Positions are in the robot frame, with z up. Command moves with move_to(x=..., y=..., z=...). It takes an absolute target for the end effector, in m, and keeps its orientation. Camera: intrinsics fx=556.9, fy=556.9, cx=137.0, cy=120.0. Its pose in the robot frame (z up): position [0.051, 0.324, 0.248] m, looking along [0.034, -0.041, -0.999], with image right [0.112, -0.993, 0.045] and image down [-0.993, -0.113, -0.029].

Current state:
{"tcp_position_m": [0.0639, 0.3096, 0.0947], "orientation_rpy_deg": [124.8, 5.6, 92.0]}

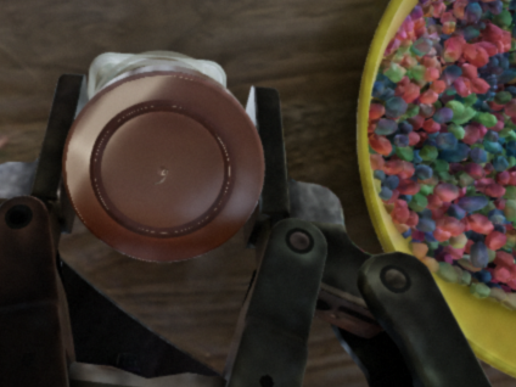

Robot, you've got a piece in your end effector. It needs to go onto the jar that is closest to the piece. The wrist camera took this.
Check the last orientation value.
[124.8, 5.6, 92.0]
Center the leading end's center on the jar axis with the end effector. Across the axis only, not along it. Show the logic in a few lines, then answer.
Now at [0.0639, 0.3096, 0.0947]
Move by [0.0079, 0.0005, 0.0000]
x: 0.0639 + 0.0079 = 0.0718
y: 0.3096 + 0.0005 = 0.3101
z: 0.0947 + 0.0000 = 0.0947
Answer: move_to(x=0.0718, y=0.3101, z=0.0947)
